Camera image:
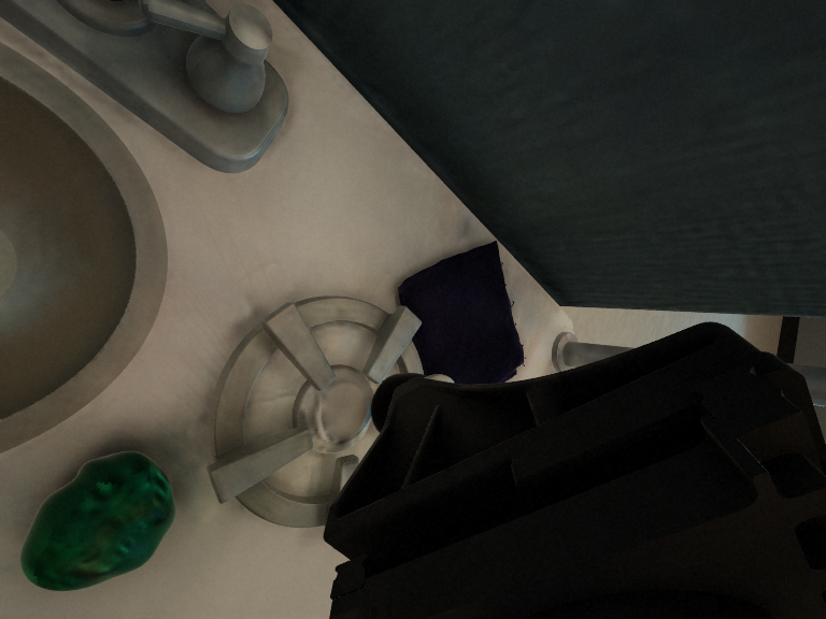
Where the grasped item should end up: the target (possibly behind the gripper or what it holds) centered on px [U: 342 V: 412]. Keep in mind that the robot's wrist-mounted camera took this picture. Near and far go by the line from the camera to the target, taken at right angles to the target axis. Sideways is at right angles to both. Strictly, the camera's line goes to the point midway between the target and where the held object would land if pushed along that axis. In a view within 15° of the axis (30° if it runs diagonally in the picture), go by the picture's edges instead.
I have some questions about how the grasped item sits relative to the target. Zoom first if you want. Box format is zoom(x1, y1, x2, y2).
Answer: zoom(260, 260, 460, 460)
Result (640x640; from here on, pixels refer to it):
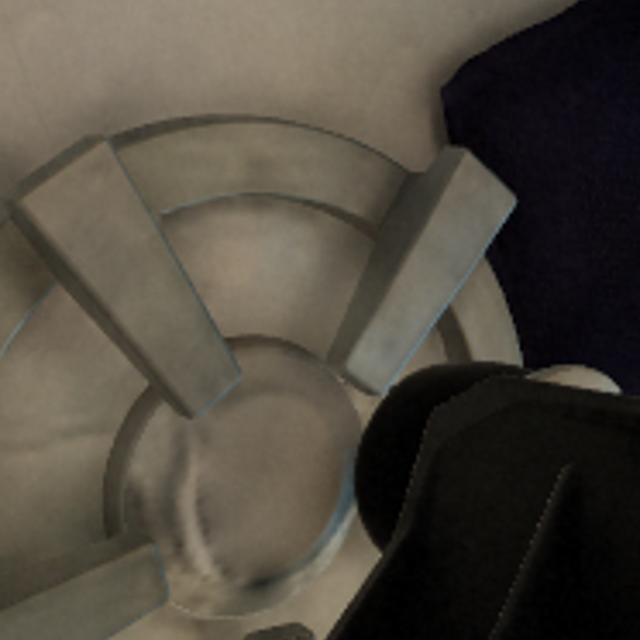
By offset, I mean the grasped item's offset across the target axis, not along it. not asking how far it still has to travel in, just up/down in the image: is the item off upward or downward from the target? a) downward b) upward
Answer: b
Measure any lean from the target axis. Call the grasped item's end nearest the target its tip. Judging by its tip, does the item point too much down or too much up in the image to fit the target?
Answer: down
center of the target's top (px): x=264, y=487
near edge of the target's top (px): x=180, y=453
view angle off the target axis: 31.5°
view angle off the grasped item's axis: 44.7°
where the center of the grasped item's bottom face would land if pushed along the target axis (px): x=294, y=407
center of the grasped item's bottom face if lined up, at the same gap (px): x=400, y=555
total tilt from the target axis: 12.5°
